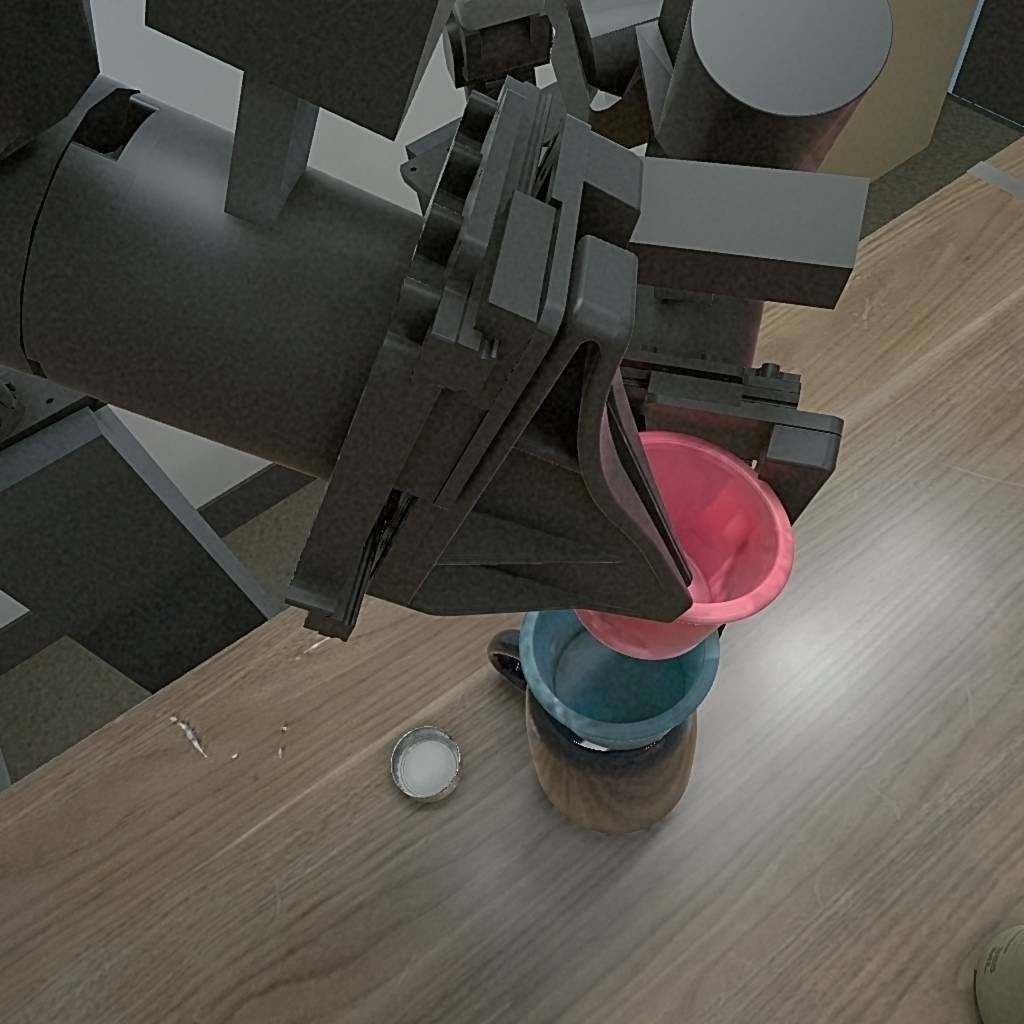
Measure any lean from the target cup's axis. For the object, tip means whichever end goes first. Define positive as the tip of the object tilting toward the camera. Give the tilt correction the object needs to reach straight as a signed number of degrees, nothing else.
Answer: -5
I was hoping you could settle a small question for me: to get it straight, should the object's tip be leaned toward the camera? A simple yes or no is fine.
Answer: No
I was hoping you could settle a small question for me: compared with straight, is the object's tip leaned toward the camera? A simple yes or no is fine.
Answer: Yes
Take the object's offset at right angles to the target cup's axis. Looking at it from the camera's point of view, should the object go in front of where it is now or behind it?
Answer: front
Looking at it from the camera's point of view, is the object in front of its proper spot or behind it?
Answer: behind
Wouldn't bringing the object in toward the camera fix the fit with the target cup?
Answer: Yes
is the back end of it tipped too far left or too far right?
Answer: right
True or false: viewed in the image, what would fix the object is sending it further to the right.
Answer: False
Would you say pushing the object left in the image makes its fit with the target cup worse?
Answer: No
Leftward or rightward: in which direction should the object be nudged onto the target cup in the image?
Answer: Leftward
